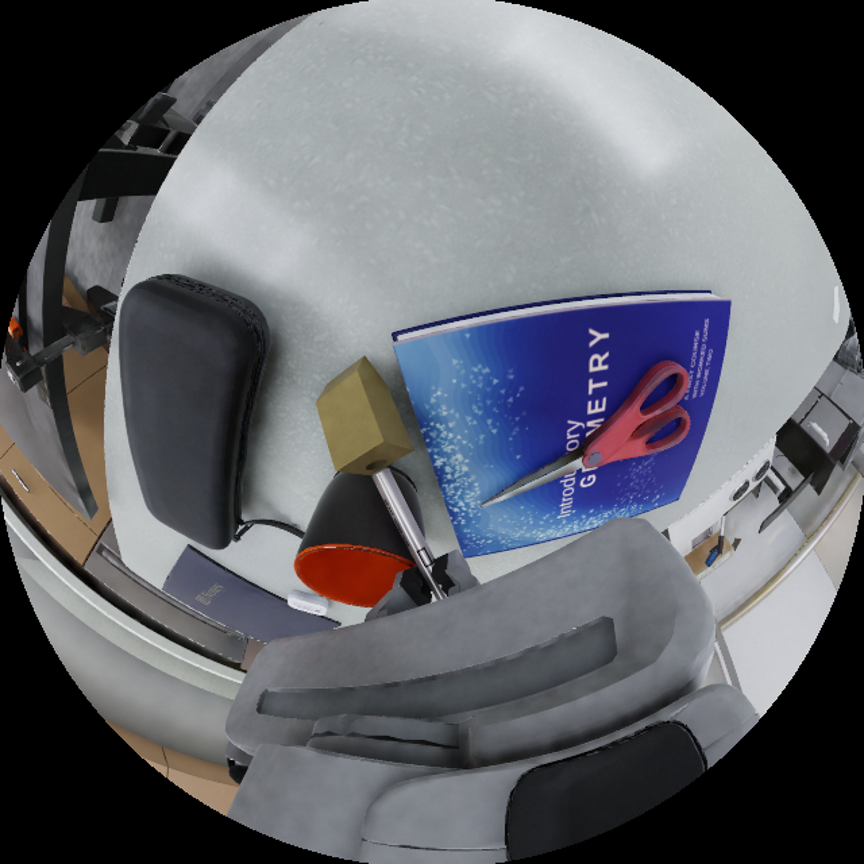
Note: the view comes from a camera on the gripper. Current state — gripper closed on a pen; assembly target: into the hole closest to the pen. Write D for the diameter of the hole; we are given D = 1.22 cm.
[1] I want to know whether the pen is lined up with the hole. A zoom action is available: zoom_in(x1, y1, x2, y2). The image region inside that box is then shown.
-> zoom_in(310, 410, 450, 550)
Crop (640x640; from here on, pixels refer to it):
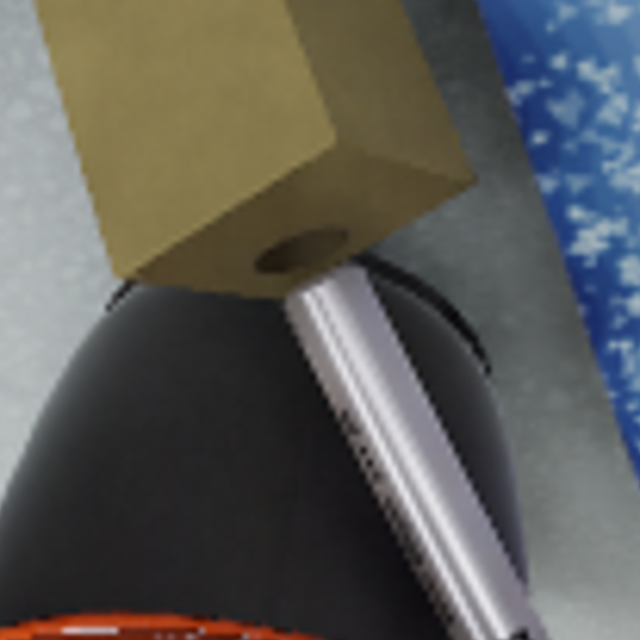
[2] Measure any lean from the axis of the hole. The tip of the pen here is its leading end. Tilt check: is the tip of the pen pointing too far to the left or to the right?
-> left
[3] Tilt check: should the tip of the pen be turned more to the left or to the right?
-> right
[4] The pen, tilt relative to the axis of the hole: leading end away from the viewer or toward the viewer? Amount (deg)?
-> toward, 10°
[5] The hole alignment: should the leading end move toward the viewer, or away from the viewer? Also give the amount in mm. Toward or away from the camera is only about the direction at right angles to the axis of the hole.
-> Hard to tell from this view: probably between 11.0 mm toward and 1.0 mm toward. A closer look or another angle would help.
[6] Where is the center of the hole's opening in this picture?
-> (302, 251)
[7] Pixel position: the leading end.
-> (320, 280)
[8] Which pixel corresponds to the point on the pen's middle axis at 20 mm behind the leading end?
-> (391, 427)
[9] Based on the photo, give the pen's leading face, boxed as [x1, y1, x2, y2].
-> [280, 260, 359, 299]
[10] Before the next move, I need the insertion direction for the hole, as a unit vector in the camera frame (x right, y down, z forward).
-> [-0.40, -0.85, 0.35]
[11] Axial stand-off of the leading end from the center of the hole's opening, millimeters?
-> 2.8 mm
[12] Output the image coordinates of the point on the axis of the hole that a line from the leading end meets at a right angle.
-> (309, 271)
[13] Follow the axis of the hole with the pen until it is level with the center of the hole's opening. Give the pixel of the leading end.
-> (312, 260)
